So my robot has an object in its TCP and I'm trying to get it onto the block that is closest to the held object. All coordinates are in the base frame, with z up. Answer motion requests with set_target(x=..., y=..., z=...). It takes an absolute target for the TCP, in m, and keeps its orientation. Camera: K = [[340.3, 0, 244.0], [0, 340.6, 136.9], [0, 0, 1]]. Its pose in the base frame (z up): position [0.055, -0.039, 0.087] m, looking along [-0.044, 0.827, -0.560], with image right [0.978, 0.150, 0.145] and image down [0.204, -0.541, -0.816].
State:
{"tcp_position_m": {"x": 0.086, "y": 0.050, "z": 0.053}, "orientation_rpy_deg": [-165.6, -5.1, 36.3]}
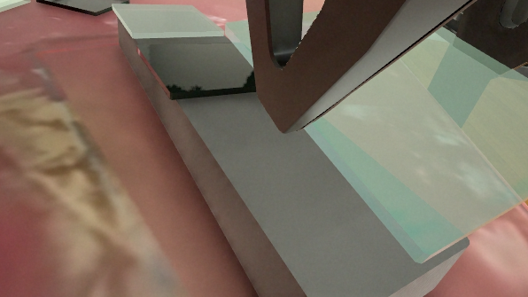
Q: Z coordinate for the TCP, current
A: 0.053 m
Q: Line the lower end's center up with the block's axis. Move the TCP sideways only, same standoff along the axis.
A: set_target(x=0.067, y=0.053, z=0.053)
